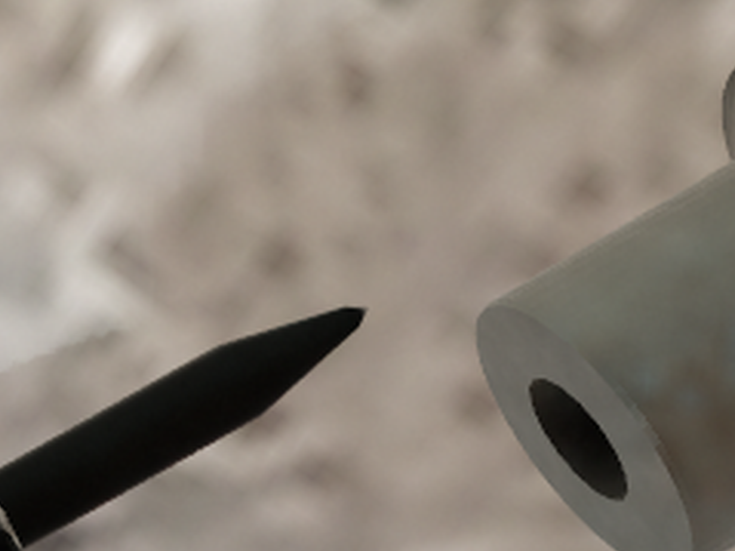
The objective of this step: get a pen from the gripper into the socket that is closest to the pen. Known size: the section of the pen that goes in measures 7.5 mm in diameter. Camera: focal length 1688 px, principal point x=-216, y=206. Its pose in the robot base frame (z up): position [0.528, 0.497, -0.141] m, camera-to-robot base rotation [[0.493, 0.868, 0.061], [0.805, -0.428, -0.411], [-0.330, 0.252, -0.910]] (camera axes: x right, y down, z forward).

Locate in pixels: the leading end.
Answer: x=369, y=306
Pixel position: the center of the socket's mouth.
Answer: x=577, y=439
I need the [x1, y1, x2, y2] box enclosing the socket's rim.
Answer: [530, 378, 627, 500]
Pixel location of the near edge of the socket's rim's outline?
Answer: x=602, y=430
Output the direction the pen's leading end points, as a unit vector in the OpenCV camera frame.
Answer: [0.87, -0.48, 0.03]
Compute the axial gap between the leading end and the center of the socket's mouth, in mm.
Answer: 8
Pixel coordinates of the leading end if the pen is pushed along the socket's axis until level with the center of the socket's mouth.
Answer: x=443, y=264
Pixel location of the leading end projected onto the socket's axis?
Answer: x=500, y=484
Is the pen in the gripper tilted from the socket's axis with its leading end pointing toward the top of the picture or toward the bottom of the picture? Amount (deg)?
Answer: 1 degree down
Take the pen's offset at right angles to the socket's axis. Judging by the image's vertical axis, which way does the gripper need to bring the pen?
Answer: Down
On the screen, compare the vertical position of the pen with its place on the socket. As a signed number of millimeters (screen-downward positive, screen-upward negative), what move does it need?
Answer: +19 mm
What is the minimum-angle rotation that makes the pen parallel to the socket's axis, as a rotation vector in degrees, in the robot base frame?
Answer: [0, 0, 1]
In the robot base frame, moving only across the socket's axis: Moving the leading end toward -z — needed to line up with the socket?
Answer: No
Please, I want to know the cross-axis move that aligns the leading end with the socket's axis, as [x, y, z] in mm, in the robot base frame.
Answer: [17.1, 3.7, 7.6]
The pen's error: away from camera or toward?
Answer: Away from the camera.
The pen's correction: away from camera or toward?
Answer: Toward the camera.
